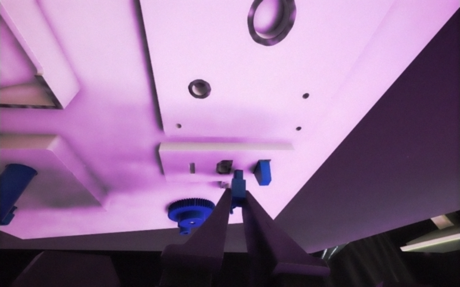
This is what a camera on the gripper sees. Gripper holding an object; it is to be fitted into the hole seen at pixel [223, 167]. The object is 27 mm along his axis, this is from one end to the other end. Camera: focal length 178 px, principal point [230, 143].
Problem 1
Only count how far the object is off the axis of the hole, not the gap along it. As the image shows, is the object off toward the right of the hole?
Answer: Yes

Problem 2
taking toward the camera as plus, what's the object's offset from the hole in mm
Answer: -5.6 mm

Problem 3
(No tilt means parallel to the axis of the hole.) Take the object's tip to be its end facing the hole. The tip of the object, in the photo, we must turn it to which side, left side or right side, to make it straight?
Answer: left

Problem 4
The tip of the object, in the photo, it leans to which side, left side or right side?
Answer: right
